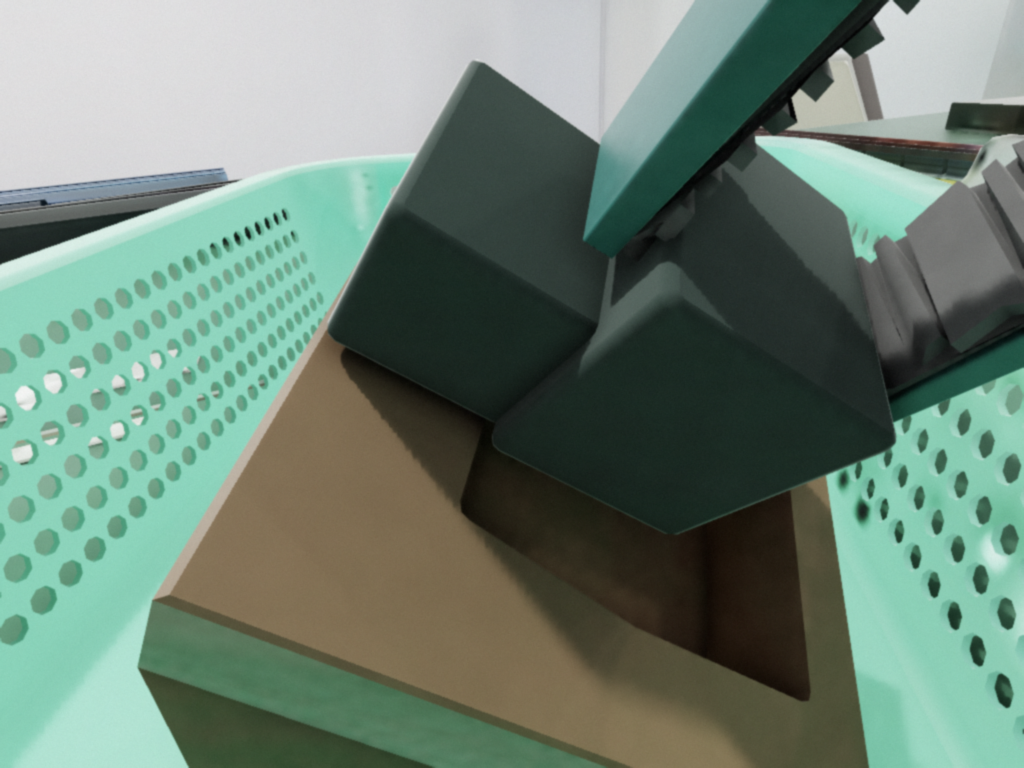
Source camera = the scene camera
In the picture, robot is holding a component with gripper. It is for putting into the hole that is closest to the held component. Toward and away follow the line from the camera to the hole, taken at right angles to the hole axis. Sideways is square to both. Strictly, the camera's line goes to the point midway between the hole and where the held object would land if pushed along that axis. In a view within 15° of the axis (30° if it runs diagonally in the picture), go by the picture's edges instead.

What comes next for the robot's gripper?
Move the component 30.8 mm down in the image and 2.9 mm away from the camera. Then push it straight in.

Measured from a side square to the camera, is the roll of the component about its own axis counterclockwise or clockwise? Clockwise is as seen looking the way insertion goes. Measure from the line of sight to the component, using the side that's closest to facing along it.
Counterclockwise
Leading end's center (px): [536, 345]
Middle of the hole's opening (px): [656, 487]
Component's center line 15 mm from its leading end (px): [589, 294]
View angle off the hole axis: 48.3°
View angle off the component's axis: 46.7°
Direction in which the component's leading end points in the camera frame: [-0.50, 0.46, 0.74]
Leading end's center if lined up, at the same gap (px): [662, 484]
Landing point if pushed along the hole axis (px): [532, 349]
